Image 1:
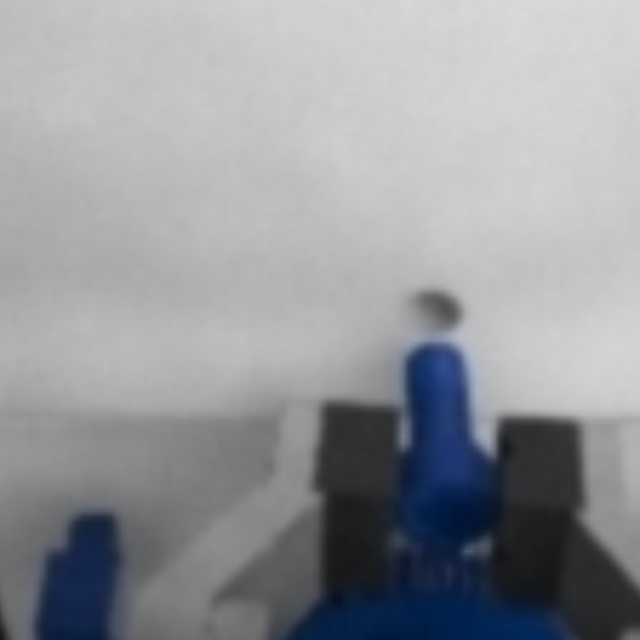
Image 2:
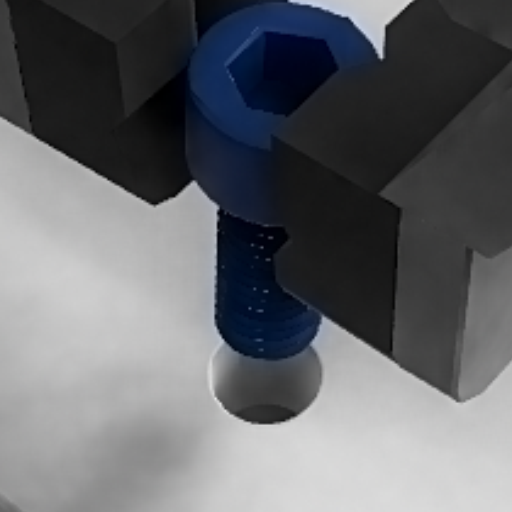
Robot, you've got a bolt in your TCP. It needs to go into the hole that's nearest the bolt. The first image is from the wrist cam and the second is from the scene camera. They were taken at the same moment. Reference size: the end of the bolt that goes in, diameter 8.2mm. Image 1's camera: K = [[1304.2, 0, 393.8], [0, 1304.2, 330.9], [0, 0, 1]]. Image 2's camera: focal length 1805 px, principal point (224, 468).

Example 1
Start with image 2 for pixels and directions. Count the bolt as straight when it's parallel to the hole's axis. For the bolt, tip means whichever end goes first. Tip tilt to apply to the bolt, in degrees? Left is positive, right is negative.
-2°

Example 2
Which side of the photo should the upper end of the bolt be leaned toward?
The left.

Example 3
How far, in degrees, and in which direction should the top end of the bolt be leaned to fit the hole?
2° to the left

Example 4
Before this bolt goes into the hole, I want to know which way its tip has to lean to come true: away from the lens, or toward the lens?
Away from the lens
